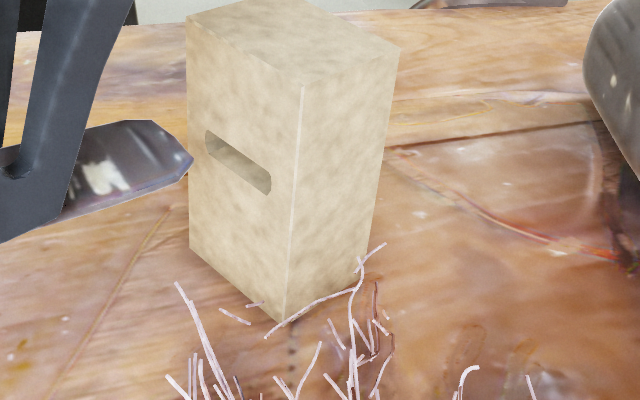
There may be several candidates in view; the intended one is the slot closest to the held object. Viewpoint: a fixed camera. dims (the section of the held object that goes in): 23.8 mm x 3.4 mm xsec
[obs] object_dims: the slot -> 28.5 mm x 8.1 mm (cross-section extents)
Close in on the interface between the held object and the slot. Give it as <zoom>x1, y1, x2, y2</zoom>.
<zoom>10, 0, 360, 350</zoom>
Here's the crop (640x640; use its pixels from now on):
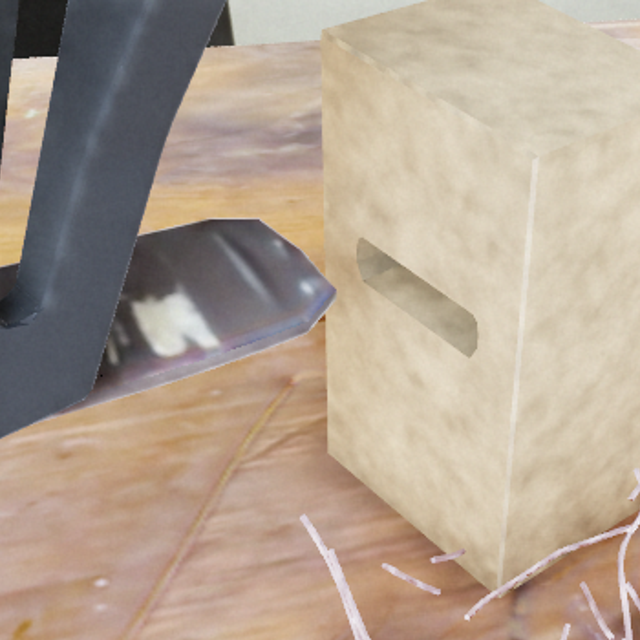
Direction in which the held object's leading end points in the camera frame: [0.70, -0.28, 0.66]
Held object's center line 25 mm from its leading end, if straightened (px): (145, 329)
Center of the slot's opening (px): (415, 296)
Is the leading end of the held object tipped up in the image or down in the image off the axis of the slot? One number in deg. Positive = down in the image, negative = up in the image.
5
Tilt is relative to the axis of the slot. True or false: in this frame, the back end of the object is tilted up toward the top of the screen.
True
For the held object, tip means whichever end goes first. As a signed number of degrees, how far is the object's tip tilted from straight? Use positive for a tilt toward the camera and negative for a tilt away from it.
-4°
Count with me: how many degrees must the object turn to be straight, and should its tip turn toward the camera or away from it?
4 degrees, toward the camera.
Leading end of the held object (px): (309, 264)
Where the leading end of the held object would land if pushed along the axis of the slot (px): (415, 222)
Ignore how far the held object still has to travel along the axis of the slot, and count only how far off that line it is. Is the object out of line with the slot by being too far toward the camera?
Yes
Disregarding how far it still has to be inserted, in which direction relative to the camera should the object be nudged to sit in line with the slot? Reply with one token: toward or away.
away
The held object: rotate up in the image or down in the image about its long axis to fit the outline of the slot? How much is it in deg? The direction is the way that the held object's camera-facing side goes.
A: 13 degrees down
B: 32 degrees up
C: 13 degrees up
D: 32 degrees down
C
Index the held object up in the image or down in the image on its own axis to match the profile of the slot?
Up
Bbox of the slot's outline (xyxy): [356, 237, 478, 358]
